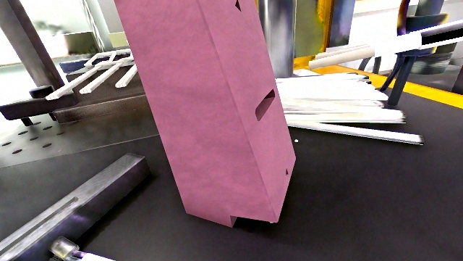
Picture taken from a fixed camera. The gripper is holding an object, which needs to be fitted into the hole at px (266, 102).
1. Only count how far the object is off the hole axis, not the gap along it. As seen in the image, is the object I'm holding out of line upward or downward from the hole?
upward
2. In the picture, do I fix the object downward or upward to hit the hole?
Fix it downward in the picture.
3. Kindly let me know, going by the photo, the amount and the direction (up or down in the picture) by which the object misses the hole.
Up, 10.1 mm
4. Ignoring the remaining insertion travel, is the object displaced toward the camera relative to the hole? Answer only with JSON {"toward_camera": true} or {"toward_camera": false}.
{"toward_camera": true}
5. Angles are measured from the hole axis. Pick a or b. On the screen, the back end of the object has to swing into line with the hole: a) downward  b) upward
b
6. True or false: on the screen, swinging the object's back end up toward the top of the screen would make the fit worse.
False
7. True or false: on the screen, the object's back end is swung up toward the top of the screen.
False
